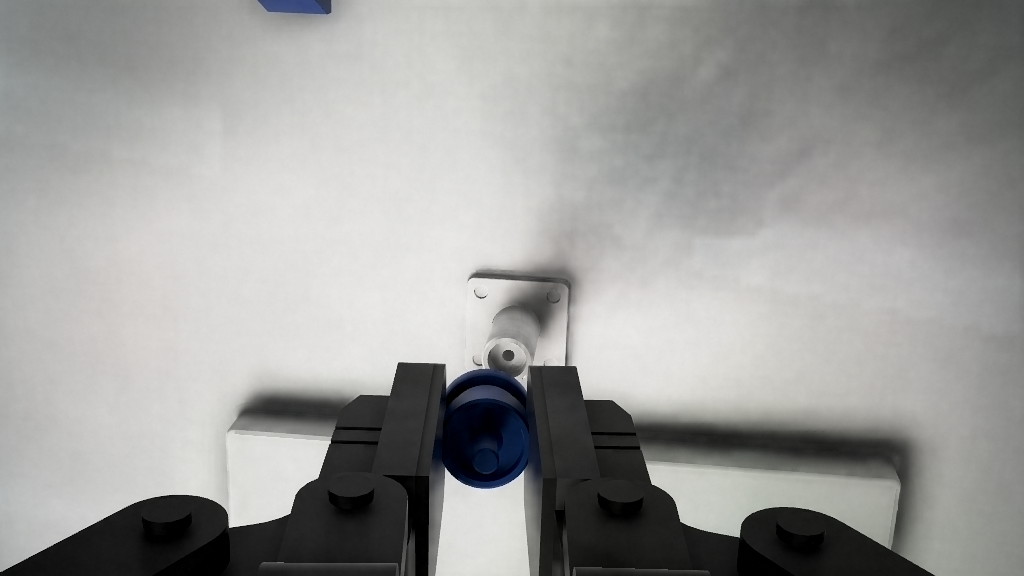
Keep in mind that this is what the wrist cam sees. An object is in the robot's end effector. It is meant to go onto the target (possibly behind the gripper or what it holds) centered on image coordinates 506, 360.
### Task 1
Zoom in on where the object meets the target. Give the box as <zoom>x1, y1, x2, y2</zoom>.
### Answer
<zoom>330, 250, 610, 530</zoom>
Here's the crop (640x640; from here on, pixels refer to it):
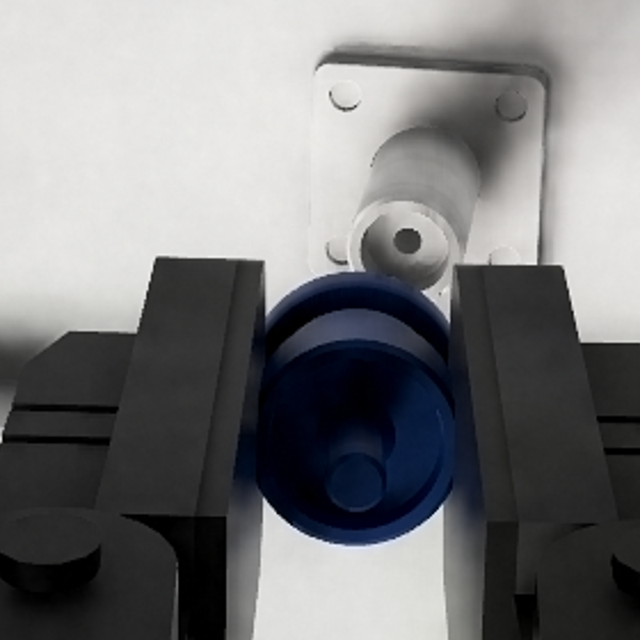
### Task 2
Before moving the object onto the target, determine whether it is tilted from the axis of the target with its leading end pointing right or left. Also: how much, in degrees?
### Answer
left, 5°
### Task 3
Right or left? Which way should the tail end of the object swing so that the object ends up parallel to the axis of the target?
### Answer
left
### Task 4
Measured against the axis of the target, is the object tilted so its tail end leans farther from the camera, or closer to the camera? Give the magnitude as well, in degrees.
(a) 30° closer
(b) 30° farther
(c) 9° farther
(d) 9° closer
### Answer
d
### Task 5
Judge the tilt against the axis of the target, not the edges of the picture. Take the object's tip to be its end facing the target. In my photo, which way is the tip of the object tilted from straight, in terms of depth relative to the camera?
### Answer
Away from the camera
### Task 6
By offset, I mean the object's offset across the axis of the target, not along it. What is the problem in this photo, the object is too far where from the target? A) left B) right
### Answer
A
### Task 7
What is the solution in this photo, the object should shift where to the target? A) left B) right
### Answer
B
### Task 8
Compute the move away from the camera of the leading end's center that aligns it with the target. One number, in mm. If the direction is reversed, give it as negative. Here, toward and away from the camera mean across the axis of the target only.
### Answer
-3.5
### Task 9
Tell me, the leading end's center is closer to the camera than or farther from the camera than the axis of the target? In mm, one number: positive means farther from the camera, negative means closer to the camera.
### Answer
3.5
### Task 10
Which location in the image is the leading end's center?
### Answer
x=355, y=374
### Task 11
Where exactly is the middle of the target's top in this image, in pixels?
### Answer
x=404, y=252
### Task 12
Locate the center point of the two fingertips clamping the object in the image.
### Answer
x=355, y=452
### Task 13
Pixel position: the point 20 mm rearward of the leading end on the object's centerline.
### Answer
x=356, y=474
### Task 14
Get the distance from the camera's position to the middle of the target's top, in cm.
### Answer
19.0 cm
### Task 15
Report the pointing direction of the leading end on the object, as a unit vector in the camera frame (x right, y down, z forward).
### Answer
[-0.02, -0.19, 0.98]
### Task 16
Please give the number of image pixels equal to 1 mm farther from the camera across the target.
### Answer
13.2
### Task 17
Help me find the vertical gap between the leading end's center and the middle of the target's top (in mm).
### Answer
13.8 mm
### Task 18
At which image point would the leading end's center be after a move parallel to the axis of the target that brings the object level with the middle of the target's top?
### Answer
x=379, y=293
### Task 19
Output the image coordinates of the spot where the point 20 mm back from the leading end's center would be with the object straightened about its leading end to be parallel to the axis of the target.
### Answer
x=313, y=513
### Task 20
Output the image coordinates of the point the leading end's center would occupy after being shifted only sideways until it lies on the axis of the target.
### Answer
x=382, y=330
